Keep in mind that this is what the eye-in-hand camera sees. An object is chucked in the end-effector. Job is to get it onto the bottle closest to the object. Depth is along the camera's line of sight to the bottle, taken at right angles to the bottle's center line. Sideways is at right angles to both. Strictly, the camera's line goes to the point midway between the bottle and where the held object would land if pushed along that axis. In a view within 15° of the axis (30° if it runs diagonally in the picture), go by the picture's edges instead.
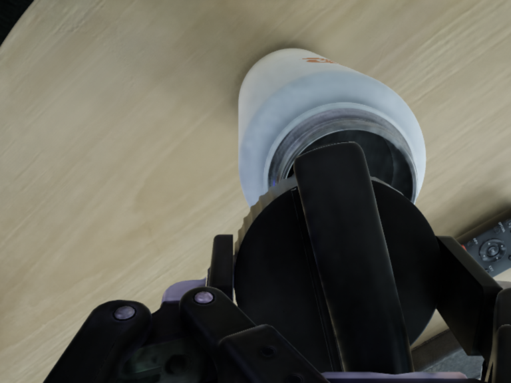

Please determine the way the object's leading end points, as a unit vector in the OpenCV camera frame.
[-0.03, -0.16, 0.99]
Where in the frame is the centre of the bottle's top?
(348, 193)
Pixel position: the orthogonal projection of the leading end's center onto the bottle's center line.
(366, 221)
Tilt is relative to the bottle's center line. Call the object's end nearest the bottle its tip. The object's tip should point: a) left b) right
b
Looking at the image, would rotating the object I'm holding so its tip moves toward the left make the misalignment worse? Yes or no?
Yes
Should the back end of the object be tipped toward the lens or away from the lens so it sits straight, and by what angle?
Away from the lens, 9°
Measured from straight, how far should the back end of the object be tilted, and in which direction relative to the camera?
9°, away from the camera
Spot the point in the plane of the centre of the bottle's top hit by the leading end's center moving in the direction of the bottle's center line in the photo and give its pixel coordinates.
(315, 227)
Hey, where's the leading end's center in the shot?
(327, 260)
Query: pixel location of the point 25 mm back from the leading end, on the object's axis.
(341, 284)
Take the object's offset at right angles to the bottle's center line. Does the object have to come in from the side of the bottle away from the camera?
Yes
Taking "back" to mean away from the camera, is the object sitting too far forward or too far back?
too far back
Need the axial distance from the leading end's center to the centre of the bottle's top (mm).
28.8 mm
